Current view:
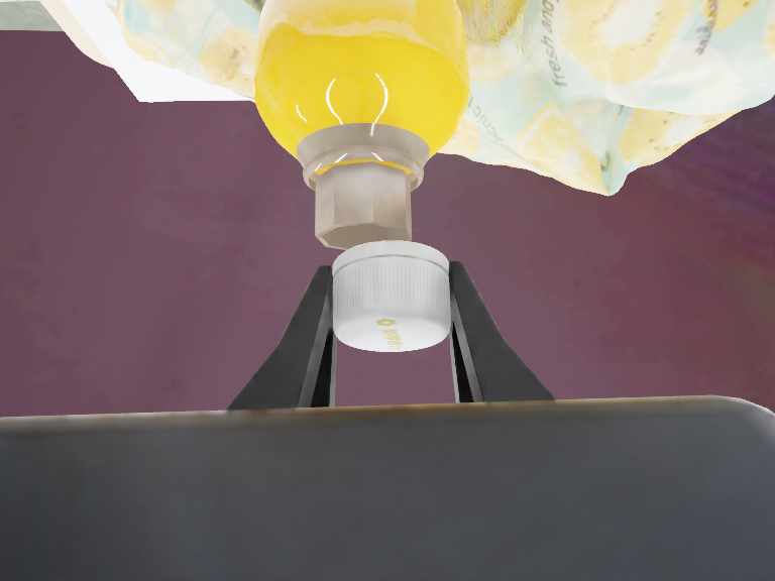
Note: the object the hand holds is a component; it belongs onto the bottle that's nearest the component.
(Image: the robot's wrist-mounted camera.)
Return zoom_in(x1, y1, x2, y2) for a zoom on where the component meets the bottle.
zoom_in(280, 170, 510, 400)
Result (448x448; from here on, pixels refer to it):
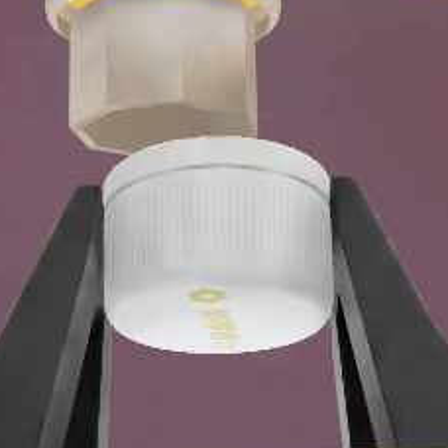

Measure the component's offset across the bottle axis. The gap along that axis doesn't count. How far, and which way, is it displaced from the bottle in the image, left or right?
7.0 mm right

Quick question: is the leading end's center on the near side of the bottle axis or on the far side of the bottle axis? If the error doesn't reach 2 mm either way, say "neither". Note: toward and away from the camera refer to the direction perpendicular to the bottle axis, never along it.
far side

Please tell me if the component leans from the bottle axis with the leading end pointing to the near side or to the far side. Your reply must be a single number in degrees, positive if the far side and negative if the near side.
+11

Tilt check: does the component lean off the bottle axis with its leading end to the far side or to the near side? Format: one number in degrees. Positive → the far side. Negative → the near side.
+11

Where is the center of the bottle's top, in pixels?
[165, 132]

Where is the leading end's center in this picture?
[217, 189]

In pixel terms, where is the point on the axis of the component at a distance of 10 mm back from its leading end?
[218, 256]

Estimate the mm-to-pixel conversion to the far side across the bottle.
2.2

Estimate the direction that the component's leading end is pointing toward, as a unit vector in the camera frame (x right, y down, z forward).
[-0.01, -0.92, 0.40]

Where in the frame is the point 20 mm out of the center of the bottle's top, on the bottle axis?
[166, 276]

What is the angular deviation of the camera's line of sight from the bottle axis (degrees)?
72 degrees

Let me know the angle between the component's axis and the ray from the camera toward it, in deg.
64 degrees

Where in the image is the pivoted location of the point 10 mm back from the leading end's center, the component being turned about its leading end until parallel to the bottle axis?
[218, 260]

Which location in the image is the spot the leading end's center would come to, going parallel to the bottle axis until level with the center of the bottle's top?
[216, 138]
